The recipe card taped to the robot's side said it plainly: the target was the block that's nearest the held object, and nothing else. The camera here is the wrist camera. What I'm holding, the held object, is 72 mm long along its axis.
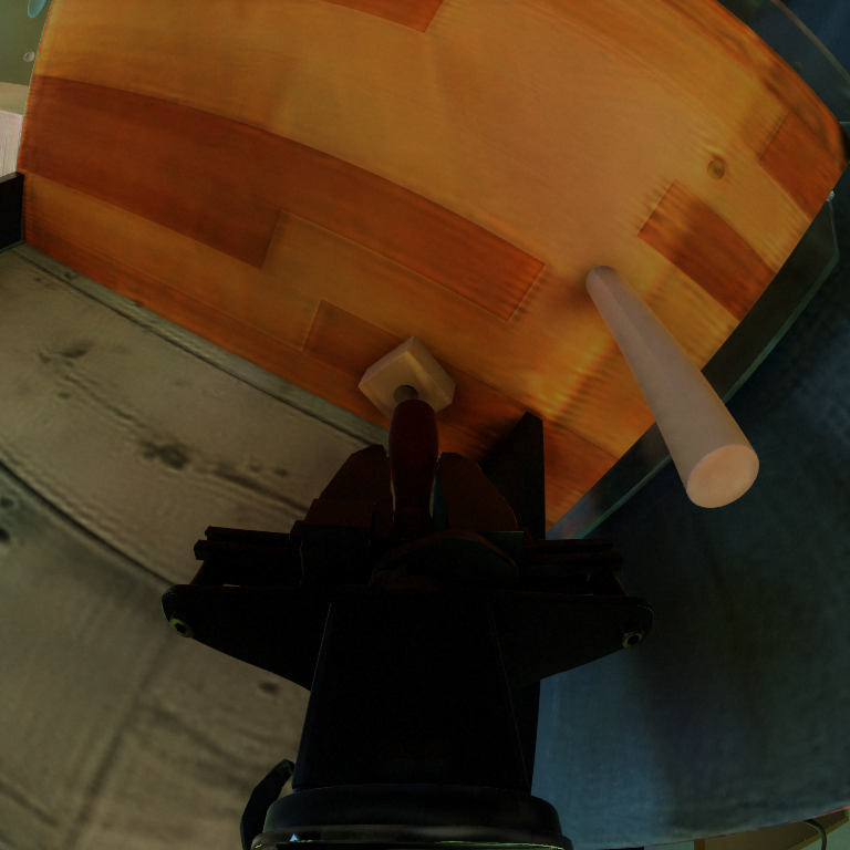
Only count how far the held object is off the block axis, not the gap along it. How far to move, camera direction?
2 mm away from the camera.

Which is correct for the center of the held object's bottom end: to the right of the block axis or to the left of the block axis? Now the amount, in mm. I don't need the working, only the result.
right, 7 mm

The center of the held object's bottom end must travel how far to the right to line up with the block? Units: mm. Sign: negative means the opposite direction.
-7

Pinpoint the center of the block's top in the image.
(404, 394)

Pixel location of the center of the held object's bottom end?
(413, 417)

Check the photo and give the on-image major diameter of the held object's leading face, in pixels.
44 px

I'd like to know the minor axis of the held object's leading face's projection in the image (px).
36 px

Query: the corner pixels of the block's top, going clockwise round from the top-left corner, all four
(356, 386), (407, 350), (453, 403), (401, 434)

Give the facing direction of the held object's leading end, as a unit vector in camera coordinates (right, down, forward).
[-0.01, -0.59, 0.81]

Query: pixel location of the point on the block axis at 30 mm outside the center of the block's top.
(388, 436)

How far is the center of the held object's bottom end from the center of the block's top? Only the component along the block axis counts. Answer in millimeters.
16 mm

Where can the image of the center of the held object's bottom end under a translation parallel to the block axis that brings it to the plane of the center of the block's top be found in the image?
(420, 395)
